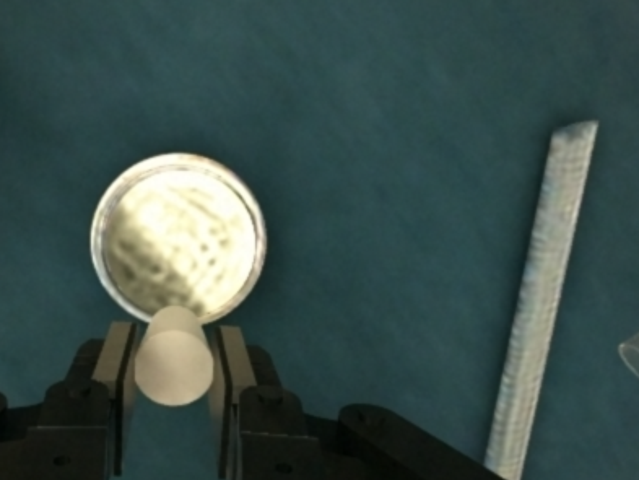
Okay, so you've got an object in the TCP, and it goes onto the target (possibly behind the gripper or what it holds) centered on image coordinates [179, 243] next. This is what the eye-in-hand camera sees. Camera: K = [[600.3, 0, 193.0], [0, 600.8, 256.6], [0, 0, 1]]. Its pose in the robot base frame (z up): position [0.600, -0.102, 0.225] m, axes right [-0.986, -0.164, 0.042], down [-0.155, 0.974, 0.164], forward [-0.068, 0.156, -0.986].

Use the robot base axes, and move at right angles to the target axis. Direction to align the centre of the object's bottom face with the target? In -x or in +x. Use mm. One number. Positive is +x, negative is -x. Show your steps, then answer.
Move right ≈ 1.9 mm, along [-0.99, -0.16, 0.00]
Move down in the image ≈ -21.0 mm, along [-0.16, 0.99, 0.00]
x: 1.9 × -0.99 + -21.0 × -0.16 = 1.5 mm
Final answer: 1.5
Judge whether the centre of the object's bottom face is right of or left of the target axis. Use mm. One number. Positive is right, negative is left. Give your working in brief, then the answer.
Leading end at (174, 329), target at (179, 243)
Gap along the axis ≈ 32.0 mm
Pushed straight on, it lands at (173, 303)
Its miss has a component of 5.5 px left
Scale that way ≈ 2.9 px/mm
Offset = 5.5 / 2.9 = 1.9 mm
Final answer: -1.9
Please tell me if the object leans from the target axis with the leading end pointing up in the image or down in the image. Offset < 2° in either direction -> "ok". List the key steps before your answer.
Leading end at (174, 329)
20 mm back along its center line: (174, 359)
If it were straight, that would be at (175, 350)
The difference has a component of 8.9 px down in the image
At about 3.65 px/mm, that's 8.9 / 3.65 = 2.4 mm
Its back end leans asin(2.4 / 20) = 7° that way, so its leading end points up in the image
Final answer: Up
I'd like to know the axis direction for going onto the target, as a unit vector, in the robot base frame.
[0.00, 0.00, -1.00]
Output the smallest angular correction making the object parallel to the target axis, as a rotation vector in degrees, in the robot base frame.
[7, 0, 0]
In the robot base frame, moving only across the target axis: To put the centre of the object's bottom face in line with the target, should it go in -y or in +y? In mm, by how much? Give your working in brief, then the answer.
Move right ≈ 1.9 mm, along [-0.99, -0.16, 0.00]
Move down in the image ≈ -21.0 mm, along [-0.16, 0.99, 0.00]
y: 1.9 × -0.16 + -21.0 × 0.99 = -21.1 mm
Final answer: -y, 21.1 mm
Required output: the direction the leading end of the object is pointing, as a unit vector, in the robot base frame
[0.00, -0.12, -0.99]
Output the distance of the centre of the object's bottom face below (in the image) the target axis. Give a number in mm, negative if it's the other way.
21.0
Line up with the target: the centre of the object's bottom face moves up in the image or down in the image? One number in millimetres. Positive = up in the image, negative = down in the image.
21.0
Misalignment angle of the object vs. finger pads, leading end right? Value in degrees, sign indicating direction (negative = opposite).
0
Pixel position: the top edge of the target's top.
(178, 162)
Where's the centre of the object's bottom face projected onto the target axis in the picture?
(181, 258)
